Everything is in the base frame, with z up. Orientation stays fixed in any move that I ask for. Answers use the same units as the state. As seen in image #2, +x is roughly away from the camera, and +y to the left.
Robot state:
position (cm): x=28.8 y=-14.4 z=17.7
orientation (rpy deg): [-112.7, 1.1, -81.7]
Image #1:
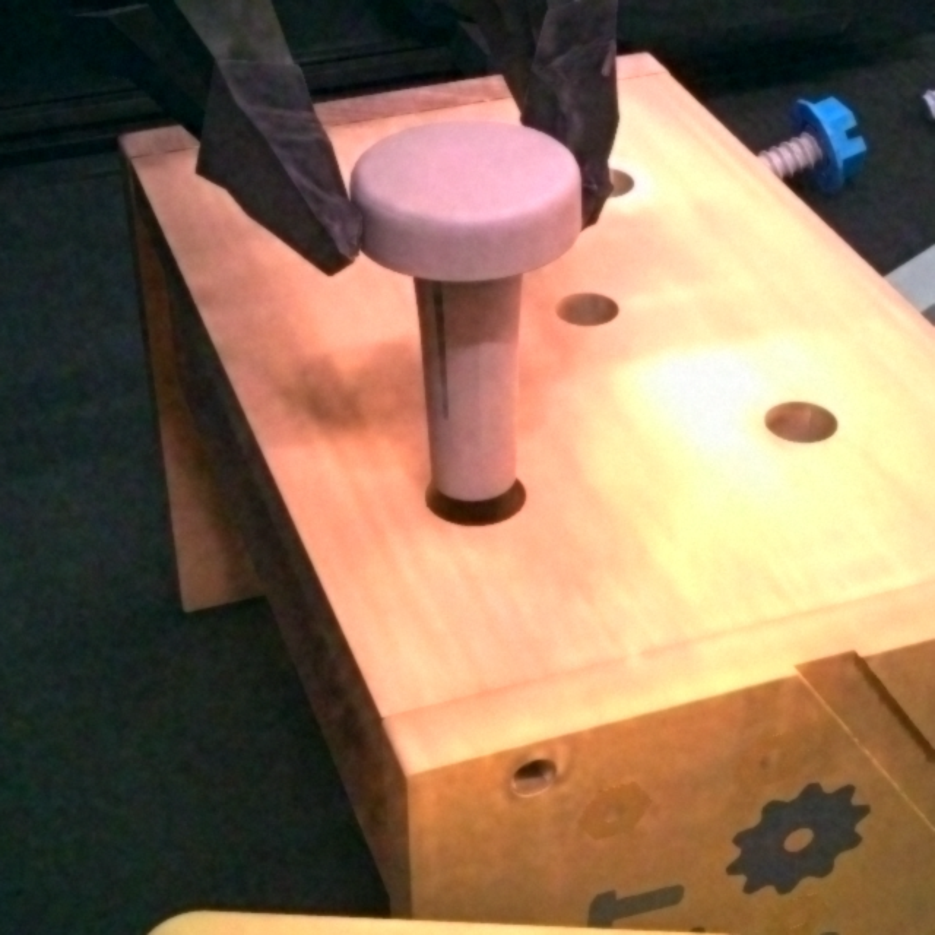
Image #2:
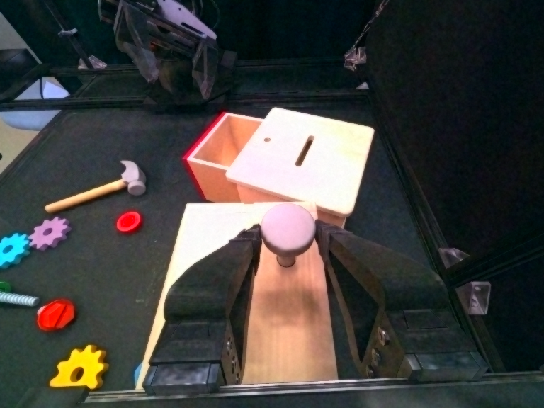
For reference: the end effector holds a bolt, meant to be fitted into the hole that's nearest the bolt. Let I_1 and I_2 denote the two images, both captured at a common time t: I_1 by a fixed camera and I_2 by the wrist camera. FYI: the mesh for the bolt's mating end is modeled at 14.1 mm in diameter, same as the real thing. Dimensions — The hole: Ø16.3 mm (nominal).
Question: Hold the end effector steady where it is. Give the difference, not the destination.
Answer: x=0.0 y=0.0 z=0.0
